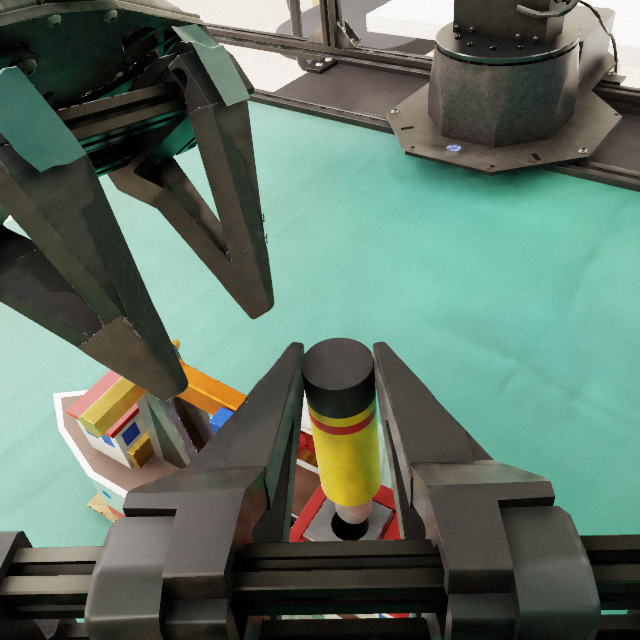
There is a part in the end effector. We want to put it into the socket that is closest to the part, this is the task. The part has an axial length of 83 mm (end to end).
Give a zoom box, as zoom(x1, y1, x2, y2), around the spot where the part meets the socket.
zoom(290, 430, 430, 570)
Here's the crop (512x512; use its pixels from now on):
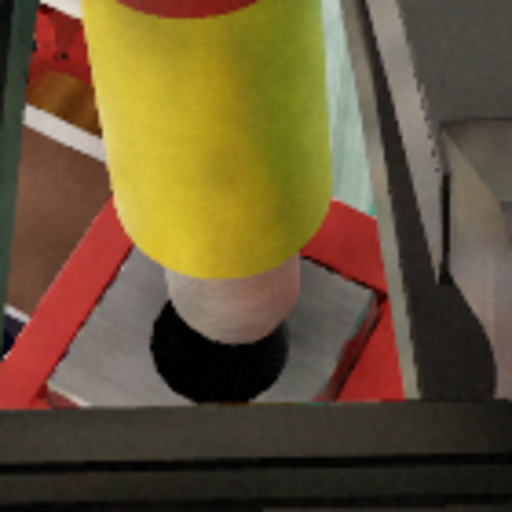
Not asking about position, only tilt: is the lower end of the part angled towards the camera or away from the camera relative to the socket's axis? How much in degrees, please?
0.9° towards
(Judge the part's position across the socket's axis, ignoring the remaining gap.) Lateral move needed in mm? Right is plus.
-2 mm
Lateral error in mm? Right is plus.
2 mm
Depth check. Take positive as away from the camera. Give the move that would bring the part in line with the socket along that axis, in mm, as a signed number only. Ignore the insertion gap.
-4
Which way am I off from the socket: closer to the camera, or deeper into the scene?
Deeper into the scene.
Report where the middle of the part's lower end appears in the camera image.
(235,294)
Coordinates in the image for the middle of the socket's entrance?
(219,341)
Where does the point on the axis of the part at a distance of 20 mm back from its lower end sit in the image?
(223,188)
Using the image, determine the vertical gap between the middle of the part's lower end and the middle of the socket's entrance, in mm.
2
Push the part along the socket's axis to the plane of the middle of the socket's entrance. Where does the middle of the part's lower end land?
(236,304)
